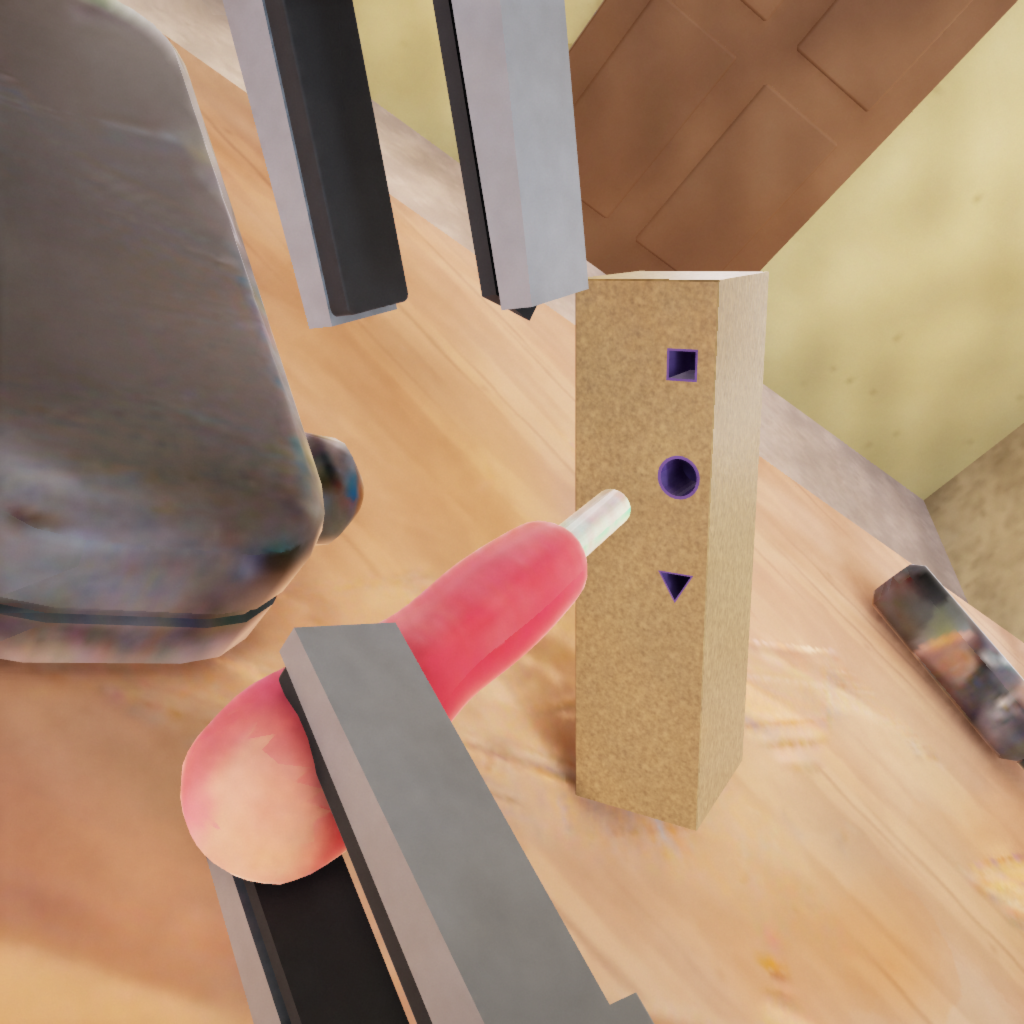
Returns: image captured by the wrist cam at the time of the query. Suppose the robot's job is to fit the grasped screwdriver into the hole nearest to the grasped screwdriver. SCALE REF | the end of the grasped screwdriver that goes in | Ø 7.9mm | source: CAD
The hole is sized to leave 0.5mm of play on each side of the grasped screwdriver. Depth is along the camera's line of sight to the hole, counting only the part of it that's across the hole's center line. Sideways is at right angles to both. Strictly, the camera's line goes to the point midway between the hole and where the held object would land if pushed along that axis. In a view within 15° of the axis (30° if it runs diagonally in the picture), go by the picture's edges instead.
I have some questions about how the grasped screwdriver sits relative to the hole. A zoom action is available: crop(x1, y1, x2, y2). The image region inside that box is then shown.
crop(490, 340, 750, 600)
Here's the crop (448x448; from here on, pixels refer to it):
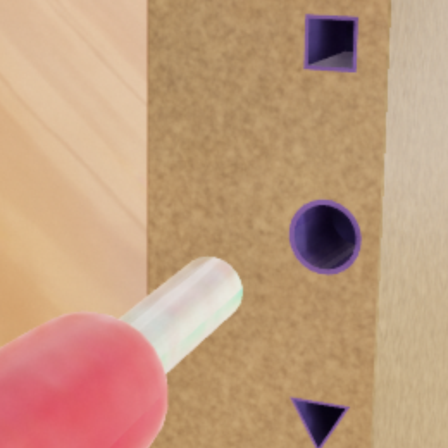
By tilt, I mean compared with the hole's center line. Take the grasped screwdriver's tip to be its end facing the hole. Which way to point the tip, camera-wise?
Toward the camera.
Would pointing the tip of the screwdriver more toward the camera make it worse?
No
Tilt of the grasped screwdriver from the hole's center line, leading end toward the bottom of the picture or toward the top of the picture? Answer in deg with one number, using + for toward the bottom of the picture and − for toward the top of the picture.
-4
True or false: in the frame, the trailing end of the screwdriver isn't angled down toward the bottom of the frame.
False
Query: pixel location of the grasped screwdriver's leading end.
x=211, y=287
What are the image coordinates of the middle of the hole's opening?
x=324, y=237
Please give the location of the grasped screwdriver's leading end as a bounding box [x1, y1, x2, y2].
[181, 255, 243, 319]
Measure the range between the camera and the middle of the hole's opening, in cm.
22.9 cm
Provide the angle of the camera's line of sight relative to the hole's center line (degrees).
25
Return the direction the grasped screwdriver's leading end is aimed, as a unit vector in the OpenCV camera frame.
[0.44, -0.29, 0.85]
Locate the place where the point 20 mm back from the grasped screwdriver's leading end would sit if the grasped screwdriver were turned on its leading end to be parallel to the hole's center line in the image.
x=135, y=333
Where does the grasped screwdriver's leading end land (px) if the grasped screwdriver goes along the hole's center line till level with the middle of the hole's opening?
x=317, y=223
